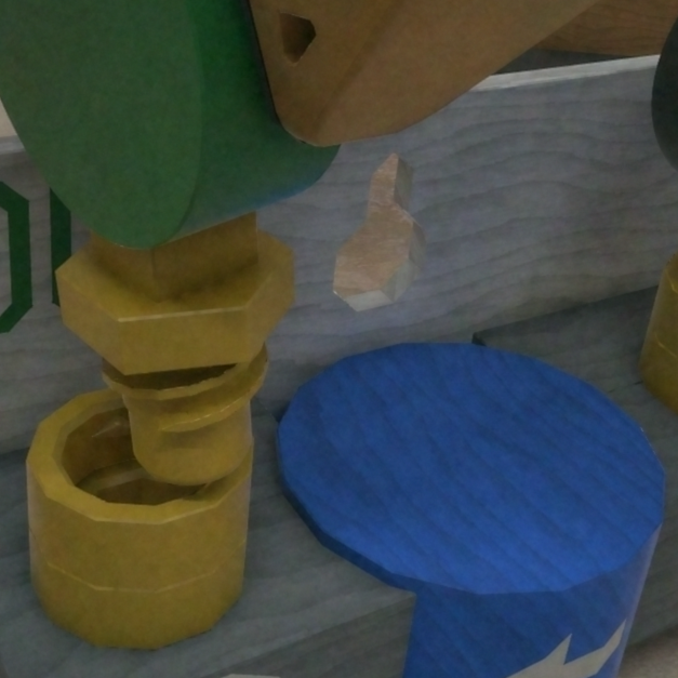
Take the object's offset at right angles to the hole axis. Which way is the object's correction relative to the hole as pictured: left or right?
Left

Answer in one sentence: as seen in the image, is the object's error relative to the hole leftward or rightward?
Its error is rightward.

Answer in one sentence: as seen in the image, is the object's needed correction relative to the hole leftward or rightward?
Its needed correction is leftward.

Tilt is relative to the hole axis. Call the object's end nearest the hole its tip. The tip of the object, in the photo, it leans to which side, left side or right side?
right

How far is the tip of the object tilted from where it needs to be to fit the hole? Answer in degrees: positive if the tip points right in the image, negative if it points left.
+6°

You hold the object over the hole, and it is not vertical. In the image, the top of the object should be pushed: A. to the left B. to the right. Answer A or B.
B

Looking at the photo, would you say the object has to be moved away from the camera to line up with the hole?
Yes

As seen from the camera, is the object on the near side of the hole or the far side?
near
